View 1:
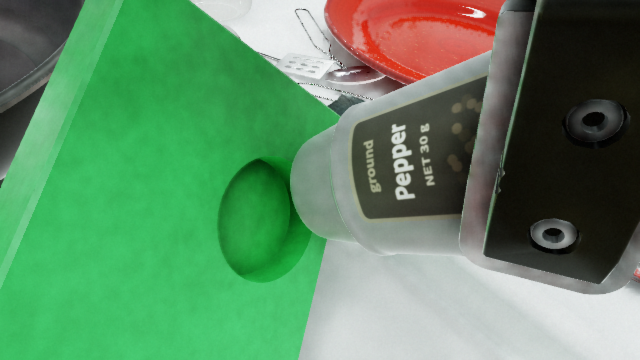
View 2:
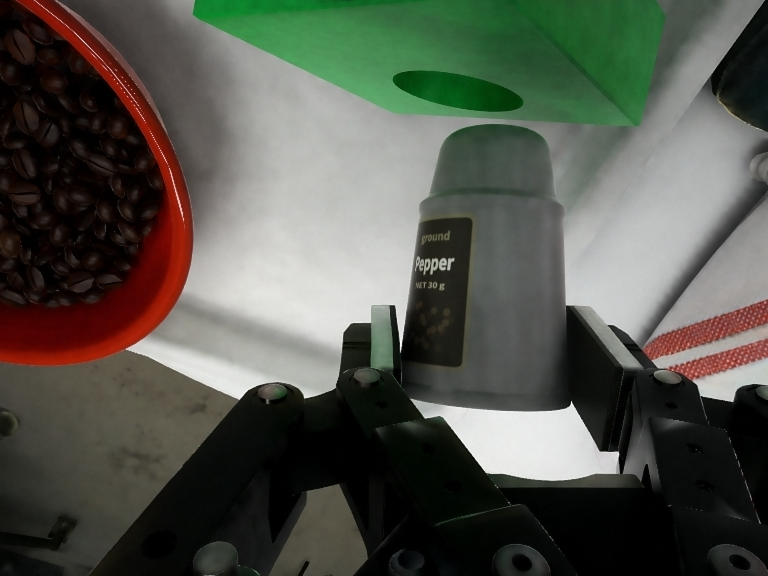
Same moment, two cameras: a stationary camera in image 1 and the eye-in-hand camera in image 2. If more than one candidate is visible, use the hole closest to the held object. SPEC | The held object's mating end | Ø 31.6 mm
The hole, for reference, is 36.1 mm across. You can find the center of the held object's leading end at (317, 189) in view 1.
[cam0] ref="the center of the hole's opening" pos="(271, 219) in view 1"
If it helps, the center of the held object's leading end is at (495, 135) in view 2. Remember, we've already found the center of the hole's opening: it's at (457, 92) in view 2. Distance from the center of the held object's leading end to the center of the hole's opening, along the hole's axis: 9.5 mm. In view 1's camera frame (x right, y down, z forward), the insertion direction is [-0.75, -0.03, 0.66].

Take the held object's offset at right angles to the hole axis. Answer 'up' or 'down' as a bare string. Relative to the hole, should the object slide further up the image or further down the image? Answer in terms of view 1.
down

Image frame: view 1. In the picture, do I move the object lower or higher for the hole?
Move it lower in the picture.

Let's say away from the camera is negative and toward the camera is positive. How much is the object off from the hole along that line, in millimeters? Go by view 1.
-7.8 mm

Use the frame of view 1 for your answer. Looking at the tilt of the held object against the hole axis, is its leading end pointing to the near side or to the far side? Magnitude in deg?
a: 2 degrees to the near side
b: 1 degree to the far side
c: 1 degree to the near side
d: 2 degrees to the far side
a

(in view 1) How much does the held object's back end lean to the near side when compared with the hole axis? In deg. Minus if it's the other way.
-2

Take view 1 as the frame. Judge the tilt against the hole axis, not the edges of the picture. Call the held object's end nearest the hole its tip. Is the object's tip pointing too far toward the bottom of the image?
Yes

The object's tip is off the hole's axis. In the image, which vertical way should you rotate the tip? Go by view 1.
Up
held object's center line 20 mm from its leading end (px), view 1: (377, 178)
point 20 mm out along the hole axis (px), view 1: (324, 226)
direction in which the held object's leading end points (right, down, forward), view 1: [-0.77, 0.15, 0.62]
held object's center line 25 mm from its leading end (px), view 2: (490, 226)
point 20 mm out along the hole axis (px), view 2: (441, 165)
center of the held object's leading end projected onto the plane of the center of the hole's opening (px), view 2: (502, 99)
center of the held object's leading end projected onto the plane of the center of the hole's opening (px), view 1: (294, 187)
